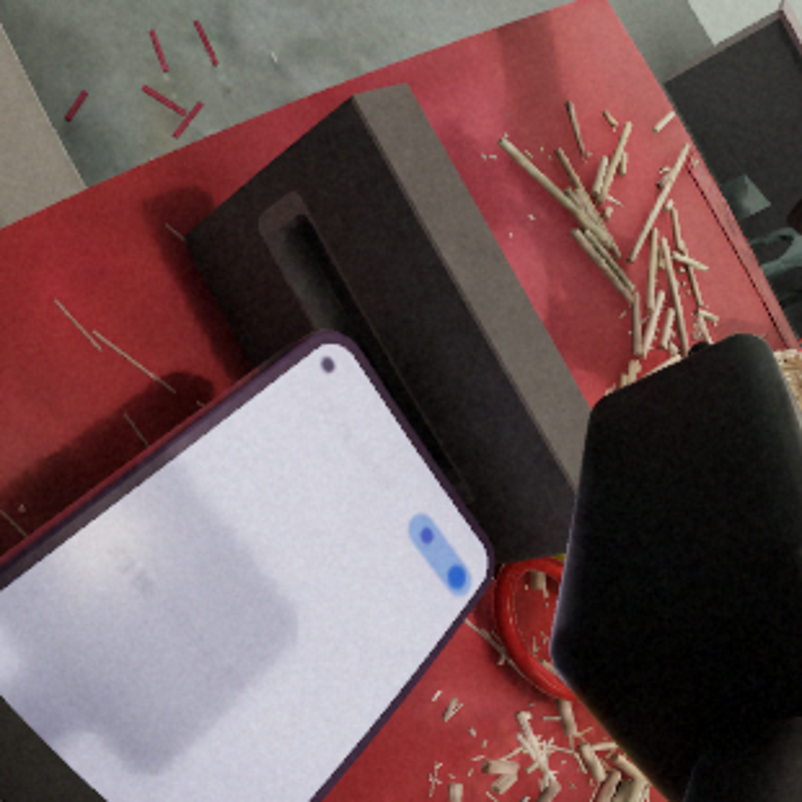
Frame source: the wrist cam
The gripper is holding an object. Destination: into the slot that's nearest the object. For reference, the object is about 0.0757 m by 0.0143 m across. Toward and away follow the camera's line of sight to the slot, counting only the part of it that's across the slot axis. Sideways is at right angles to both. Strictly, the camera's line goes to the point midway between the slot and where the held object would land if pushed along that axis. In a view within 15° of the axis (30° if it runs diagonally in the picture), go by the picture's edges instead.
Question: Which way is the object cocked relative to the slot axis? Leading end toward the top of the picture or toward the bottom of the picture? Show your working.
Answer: Leading end at (410, 450)
50 mm back along its center line: (273, 590)
If it were straight, that would be at (272, 575)
The difference has a component of 14.0 px toward the bottom of the picture
At about 4.98 px/mm, that's 14.0 / 4.98 = 2.8 mm
Its tail end leans asin(2.8 / 50) = 3° that way, so its leading end points toward the top of the picture
Final answer: up
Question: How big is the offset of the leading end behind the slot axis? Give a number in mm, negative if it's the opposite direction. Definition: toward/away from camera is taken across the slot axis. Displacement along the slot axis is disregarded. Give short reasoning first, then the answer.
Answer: Leading end at (410, 450), slot at (361, 361)
Gap along the axis ≈ 7.5 mm
Pushed straight in, it lands at (426, 435)
Its miss has a component of 2.3 px toward the viewer
Scale that way ≈ 2.72 px/mm
Offset = 2.3 / 2.72 = 0.8 mm
Final answer: -0.8
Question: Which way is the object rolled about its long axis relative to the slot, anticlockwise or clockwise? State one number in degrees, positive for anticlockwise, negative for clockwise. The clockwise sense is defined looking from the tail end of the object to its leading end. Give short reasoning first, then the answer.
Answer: Across its leading end, its midline runs from (335, 337) to (480, 550)
Matched to the slot, that would run from (333, 338) to (482, 550)
So it's rolled about 1° clockwise
Final answer: -1
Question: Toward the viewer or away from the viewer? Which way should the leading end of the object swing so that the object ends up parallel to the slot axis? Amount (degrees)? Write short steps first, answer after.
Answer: If it were straight, the object would be seen about 49° from end-on
It's seen about 55° from end-on
Its tail end leans 55 - 49 = 6° away from the viewer, so its leading end points toward the viewer
Final answer: away, 6°
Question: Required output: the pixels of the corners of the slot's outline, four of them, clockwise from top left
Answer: (266, 237), (304, 210), (463, 484), (417, 495)
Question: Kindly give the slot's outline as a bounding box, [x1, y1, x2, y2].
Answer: [266, 210, 463, 495]
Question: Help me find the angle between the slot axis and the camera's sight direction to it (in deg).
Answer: 47°
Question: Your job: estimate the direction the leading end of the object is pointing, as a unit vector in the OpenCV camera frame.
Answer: [0.51, -0.38, 0.77]
